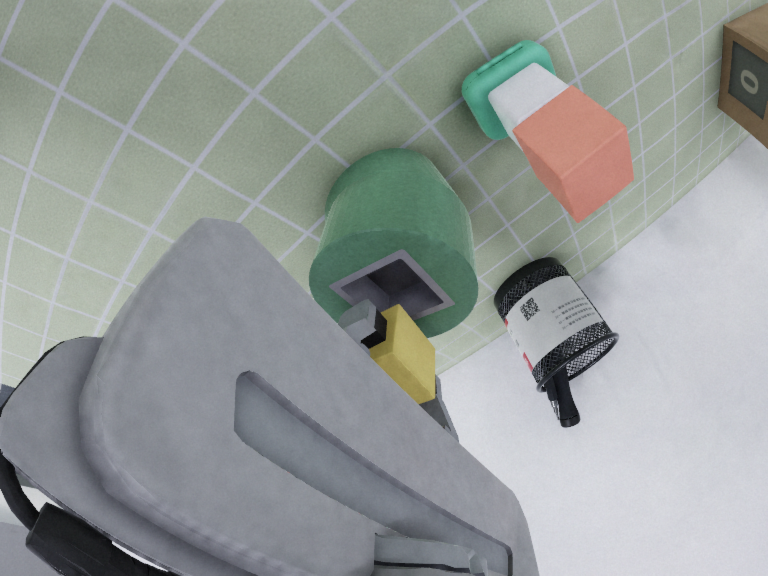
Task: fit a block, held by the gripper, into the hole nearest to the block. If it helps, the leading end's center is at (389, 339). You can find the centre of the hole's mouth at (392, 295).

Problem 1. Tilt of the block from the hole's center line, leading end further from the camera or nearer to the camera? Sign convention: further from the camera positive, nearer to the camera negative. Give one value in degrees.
+14
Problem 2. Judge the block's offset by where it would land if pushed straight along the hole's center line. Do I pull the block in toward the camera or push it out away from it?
Pull it in toward the camera, 24.7 mm.
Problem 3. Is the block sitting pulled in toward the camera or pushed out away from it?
Pushed out away from the camera, 24.7 mm.
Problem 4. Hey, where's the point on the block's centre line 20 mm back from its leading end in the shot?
(384, 367)
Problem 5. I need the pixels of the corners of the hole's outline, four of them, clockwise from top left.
(339, 287), (400, 257), (444, 302), (385, 325)
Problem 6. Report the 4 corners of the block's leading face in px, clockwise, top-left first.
(342, 329), (399, 302), (436, 348), (381, 370)
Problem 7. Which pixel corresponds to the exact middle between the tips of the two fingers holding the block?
(393, 344)
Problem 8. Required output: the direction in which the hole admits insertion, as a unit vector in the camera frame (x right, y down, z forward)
[0.10, -0.75, 0.65]
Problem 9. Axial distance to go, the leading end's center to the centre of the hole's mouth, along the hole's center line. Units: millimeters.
8.6 mm
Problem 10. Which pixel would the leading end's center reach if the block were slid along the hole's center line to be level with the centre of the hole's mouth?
(390, 325)
